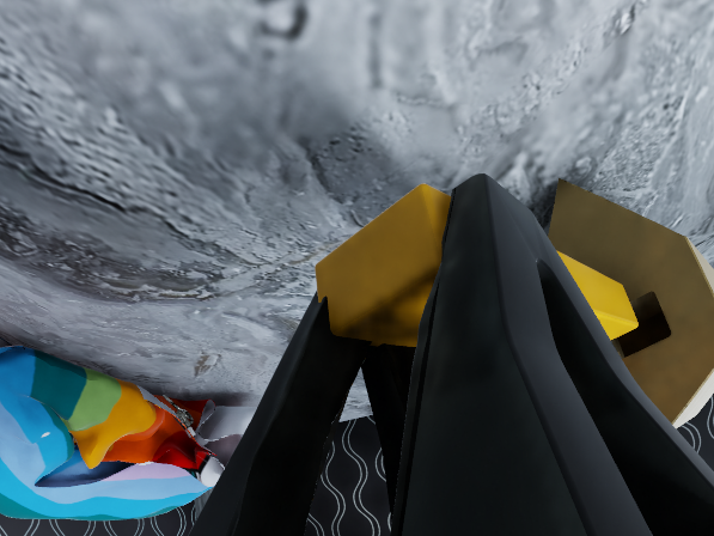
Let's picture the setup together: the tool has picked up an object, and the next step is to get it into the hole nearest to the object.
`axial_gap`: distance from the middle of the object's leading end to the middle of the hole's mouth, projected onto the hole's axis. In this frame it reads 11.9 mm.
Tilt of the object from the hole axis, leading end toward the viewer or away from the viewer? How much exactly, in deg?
1° away

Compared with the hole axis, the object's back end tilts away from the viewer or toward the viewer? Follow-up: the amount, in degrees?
1° toward

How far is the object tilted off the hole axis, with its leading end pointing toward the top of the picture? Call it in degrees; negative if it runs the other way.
-1

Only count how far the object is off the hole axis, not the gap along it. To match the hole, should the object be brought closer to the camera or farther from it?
Closer

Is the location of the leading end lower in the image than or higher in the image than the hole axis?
Higher

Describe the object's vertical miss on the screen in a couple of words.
Too far up
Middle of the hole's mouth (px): (623, 331)
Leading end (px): (591, 324)
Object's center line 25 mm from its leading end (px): (555, 315)
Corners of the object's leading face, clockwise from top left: (547, 321), (622, 282), (640, 326), (561, 363)
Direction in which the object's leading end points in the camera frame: [0.63, 0.27, 0.73]
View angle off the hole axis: 19°
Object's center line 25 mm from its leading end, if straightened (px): (554, 317)
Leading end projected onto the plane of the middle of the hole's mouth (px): (605, 326)
